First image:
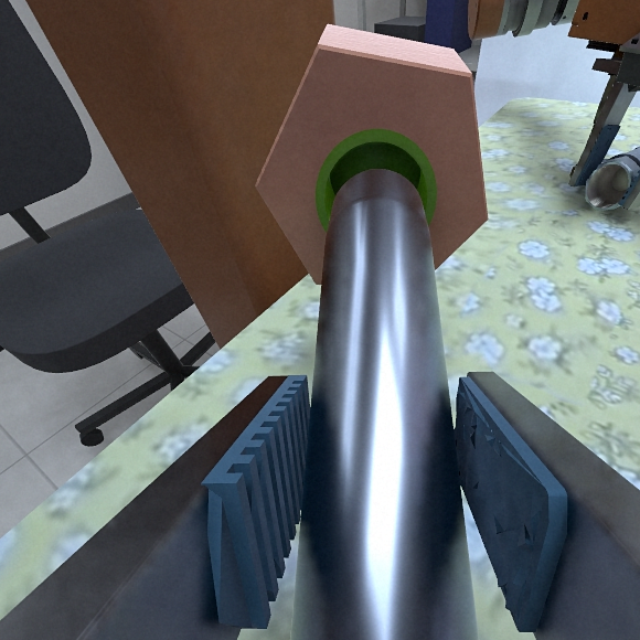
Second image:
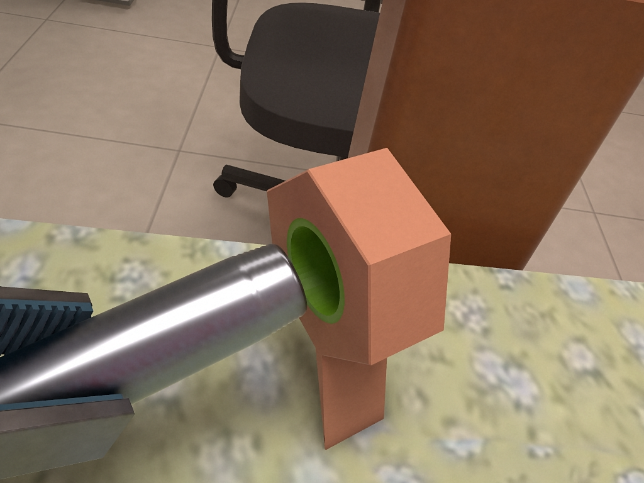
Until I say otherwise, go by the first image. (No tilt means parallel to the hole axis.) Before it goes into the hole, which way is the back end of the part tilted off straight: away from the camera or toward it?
The back end is tilted 9° away from the camera.

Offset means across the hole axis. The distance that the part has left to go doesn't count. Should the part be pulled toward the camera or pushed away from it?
pushed
